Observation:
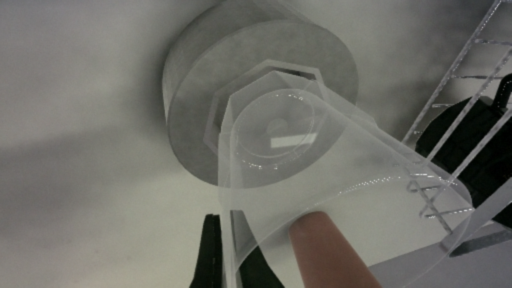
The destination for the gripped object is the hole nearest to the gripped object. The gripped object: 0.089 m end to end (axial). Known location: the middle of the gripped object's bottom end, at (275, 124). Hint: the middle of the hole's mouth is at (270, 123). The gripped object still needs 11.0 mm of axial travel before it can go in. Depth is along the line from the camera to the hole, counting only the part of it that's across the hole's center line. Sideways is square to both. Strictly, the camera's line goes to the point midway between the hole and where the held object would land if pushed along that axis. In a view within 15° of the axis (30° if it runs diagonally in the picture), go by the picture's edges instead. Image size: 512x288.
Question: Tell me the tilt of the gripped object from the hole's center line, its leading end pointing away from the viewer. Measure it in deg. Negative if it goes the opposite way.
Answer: 6.1
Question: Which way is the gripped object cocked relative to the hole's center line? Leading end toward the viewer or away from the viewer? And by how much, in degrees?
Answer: Away, 6.1°
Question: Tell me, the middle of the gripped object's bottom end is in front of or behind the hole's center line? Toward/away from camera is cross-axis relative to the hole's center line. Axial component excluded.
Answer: In front
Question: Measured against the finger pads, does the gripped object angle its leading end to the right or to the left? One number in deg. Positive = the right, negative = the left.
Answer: -3.3
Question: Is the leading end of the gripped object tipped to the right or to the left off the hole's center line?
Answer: Right
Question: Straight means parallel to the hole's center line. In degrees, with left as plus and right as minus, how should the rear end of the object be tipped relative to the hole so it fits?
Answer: -2.1°
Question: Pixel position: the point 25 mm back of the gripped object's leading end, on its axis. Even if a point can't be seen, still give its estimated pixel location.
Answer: (289, 150)
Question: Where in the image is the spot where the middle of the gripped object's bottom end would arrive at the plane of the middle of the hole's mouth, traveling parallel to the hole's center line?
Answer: (269, 113)
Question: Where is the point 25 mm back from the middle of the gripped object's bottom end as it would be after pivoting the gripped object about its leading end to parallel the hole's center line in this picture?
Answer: (292, 153)
